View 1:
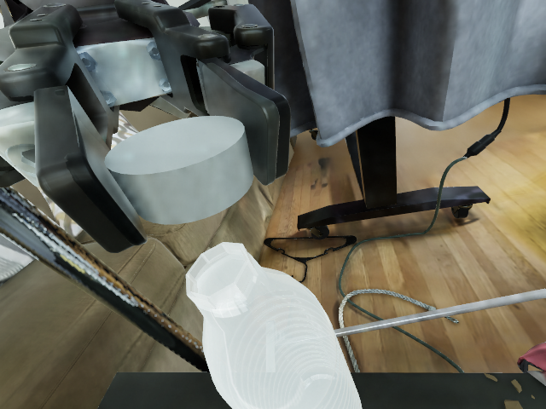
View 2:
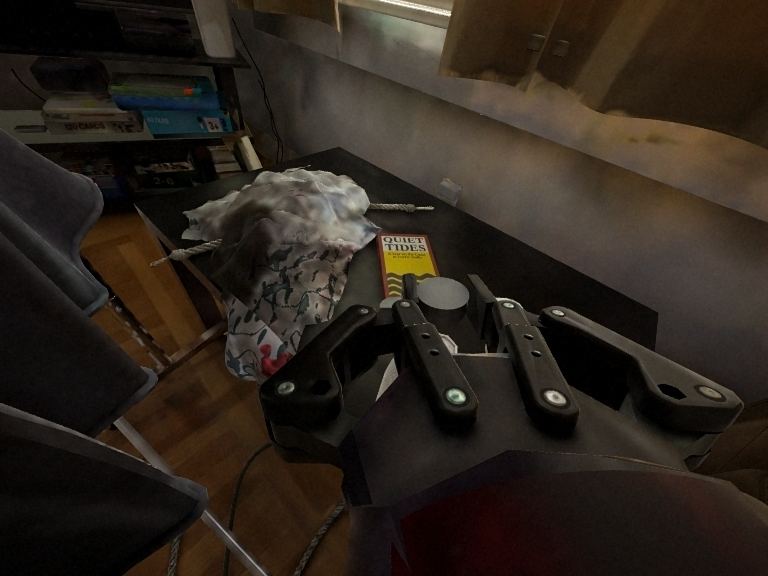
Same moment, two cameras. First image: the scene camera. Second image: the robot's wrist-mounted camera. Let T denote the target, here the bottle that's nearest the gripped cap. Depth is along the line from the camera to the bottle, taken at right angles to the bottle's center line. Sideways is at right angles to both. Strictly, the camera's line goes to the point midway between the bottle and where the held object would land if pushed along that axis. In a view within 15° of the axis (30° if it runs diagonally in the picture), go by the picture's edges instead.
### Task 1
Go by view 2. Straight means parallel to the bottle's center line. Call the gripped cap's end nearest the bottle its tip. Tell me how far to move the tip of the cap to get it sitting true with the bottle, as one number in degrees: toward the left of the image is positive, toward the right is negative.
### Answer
12°
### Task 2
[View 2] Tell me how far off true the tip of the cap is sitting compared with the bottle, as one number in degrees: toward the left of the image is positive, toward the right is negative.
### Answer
-12°
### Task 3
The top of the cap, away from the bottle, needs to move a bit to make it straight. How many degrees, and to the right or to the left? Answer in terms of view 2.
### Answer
12° to the right
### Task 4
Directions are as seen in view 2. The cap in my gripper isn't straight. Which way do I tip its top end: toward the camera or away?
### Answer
Toward the camera.
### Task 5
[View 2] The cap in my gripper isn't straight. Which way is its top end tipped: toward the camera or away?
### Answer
Away from the camera.
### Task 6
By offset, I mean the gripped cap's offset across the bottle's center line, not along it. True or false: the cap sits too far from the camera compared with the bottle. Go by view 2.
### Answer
True
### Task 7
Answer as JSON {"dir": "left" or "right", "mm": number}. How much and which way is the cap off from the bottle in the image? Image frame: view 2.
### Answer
{"dir": "left", "mm": 11}
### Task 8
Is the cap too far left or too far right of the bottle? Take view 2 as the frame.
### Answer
left
